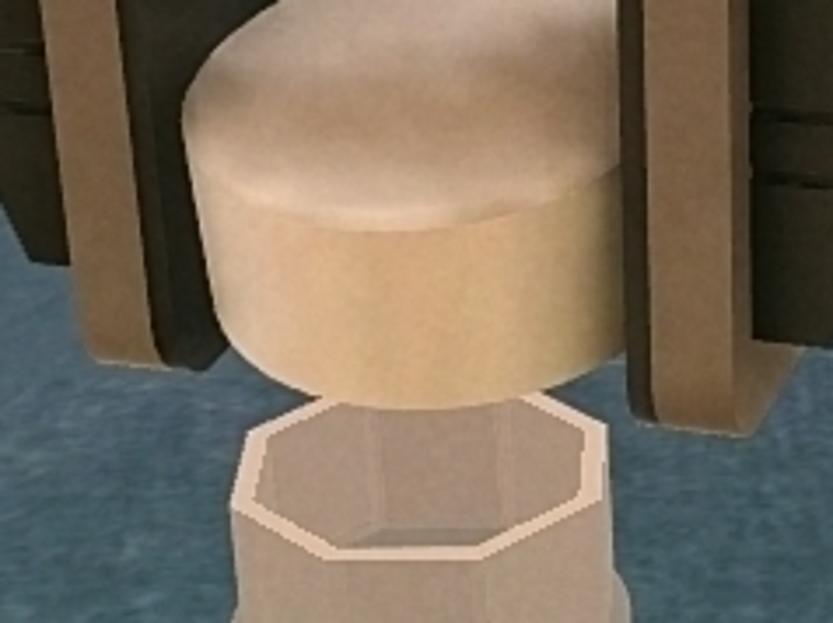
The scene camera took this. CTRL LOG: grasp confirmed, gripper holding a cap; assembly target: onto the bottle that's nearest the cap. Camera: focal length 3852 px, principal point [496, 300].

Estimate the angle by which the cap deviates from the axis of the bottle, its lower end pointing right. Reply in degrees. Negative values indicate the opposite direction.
3
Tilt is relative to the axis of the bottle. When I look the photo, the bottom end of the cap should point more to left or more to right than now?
left
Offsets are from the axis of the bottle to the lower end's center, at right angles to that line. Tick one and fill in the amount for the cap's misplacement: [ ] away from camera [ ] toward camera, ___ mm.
Away from camera, 3.2 mm
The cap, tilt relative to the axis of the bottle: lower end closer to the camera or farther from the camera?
farther
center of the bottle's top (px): [420, 464]
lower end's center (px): [452, 262]
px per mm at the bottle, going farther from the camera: 7.7
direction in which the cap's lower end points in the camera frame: [0.11, 0.81, 0.58]
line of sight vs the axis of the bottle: 61°
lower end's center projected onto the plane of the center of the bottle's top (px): [464, 437]
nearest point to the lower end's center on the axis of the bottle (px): [407, 288]
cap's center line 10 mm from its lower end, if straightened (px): [442, 117]
